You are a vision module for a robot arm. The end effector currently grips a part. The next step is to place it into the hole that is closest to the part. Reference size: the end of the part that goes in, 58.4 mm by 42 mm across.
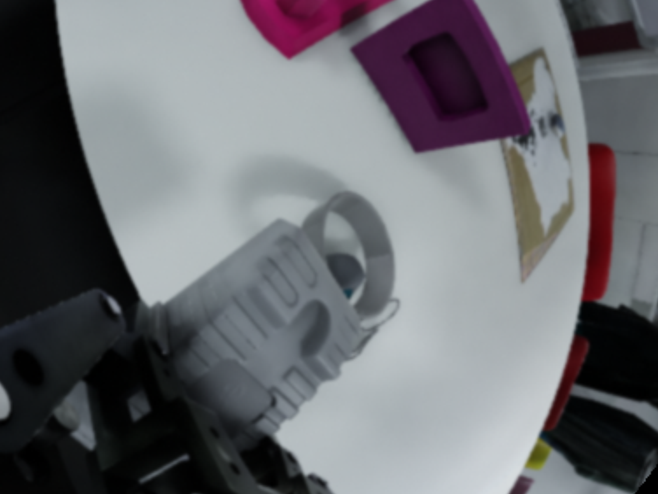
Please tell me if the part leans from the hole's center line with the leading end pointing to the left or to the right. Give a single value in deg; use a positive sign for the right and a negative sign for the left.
8

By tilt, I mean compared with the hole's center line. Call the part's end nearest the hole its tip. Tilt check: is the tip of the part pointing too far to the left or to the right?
right

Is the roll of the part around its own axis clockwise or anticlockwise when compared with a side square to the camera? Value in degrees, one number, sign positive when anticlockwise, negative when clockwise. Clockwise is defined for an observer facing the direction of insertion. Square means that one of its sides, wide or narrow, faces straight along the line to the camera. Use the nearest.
-29

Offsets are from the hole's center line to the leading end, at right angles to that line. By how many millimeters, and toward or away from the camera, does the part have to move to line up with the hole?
8 mm toward the camera.

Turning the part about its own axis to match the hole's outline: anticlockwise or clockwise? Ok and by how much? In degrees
1° clockwise

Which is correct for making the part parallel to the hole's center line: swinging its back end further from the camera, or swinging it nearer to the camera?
Nearer

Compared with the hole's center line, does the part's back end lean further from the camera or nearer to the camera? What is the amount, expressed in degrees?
4° further
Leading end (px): [324, 270]
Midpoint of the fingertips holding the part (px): [193, 363]
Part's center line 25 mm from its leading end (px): [280, 306]
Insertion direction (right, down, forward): [0.67, -0.65, 0.36]
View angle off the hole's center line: 33°
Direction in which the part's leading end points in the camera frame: [0.77, -0.58, 0.26]
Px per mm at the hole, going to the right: 1.4
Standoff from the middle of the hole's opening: 156 mm
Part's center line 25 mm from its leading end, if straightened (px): [286, 312]
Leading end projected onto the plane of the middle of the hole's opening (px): [458, 101]
